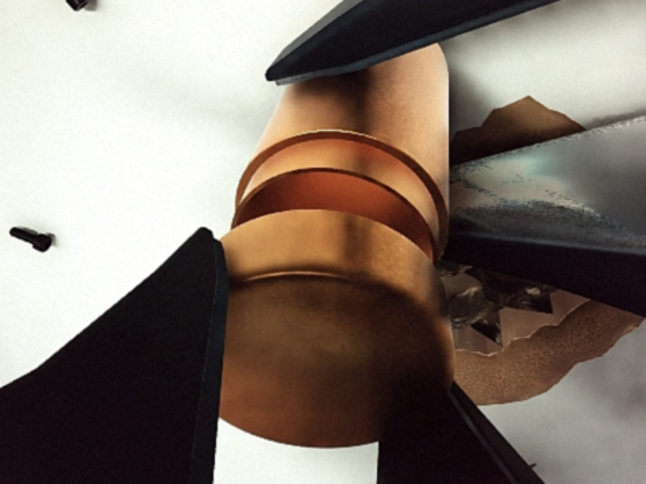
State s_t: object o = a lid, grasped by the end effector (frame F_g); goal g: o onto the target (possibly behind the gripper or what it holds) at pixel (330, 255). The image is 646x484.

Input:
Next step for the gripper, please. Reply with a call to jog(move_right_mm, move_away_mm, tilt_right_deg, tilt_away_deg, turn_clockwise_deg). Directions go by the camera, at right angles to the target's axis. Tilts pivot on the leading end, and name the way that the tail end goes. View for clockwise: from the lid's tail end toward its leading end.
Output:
jog(0.1, -0.3, -7, 0, 0)

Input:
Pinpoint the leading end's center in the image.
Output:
[317, 307]

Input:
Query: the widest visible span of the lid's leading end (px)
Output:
255 px

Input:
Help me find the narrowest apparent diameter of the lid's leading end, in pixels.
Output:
176 px

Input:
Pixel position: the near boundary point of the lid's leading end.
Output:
[340, 210]

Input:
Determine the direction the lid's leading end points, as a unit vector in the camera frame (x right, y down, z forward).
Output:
[0.08, -0.57, 0.82]

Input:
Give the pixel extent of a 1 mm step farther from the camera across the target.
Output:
5.2

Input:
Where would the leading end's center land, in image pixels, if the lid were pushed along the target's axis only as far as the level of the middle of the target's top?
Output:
[329, 257]

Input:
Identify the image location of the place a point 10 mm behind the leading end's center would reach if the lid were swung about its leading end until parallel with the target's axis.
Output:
[302, 368]

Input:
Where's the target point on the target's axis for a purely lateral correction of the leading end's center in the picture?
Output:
[318, 305]
